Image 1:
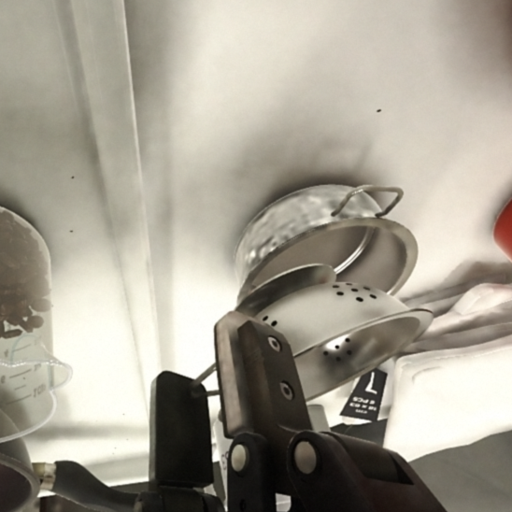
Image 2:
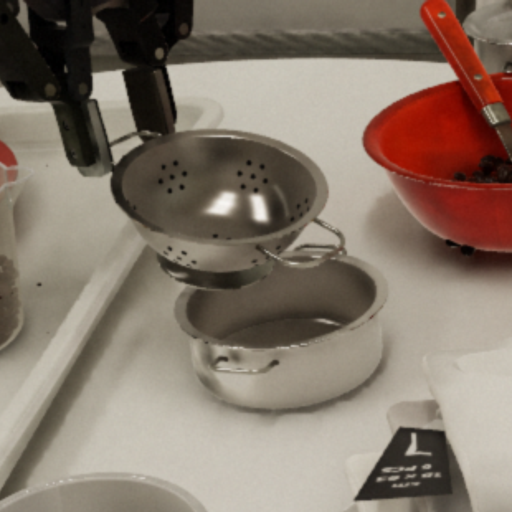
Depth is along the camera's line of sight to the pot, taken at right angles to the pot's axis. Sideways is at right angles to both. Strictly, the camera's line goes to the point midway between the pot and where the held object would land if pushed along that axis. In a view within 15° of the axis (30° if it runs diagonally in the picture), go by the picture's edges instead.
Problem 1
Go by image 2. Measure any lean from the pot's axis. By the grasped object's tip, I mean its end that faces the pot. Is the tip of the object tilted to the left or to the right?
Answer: The tip is tilted to the left.
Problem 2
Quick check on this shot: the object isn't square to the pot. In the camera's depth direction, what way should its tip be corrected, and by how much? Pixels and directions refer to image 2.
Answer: Toward the camera, 10°
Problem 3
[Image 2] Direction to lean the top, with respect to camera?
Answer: Away from the camera.
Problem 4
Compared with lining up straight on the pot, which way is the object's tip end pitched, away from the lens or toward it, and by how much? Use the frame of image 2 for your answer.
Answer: Away from the lens, 10°
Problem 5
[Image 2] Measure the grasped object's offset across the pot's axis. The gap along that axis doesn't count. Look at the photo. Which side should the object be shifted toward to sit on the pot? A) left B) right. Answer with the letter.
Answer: B
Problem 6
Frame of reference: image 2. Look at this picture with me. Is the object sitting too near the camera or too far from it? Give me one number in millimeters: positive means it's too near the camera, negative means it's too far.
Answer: -22 mm
